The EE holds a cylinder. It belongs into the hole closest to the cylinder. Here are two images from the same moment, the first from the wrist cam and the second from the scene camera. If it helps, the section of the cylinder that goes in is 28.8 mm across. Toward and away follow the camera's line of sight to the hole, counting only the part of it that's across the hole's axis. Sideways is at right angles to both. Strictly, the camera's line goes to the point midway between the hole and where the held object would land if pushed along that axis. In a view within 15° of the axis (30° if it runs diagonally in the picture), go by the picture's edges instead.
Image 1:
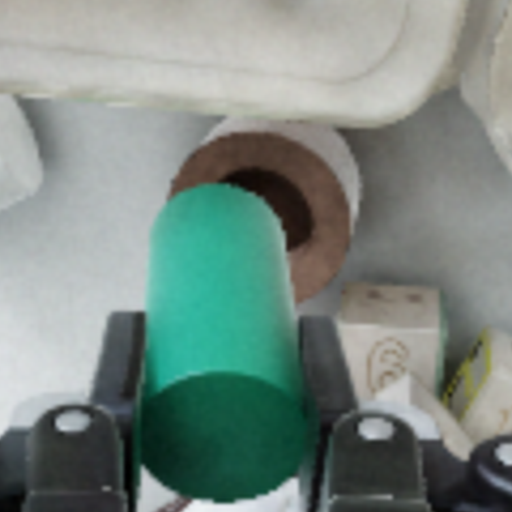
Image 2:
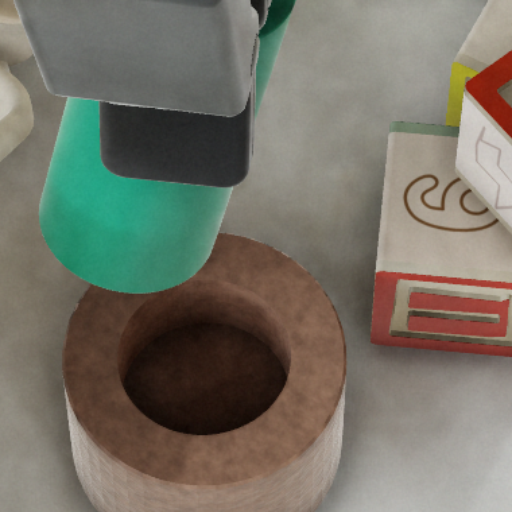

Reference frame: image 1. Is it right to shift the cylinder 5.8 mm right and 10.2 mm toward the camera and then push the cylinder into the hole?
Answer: Not yet. That move goes the wrong way. Tilt the cylinder's back end 15.6° left and 3.7° toward the camera, pivoting on its leading end. Move the cylinder 5.8 mm right and 10.2 mm away from the camera. Then push it straight in.
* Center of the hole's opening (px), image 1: (257, 223)
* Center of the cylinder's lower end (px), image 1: (216, 244)
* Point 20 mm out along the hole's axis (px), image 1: (243, 250)
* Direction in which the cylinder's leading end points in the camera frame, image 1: [0.10, -0.60, 0.79]
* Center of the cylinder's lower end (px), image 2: (127, 223)
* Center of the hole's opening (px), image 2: (204, 356)
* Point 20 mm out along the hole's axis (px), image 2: (202, 306)
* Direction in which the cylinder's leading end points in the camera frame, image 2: [-0.19, 0.56, 0.81]
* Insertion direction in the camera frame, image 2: [0.02, 0.40, 0.92]
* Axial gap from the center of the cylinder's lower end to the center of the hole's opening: 48.8 mm
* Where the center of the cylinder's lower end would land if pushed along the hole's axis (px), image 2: (136, 352)
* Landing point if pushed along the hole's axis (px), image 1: (255, 180)
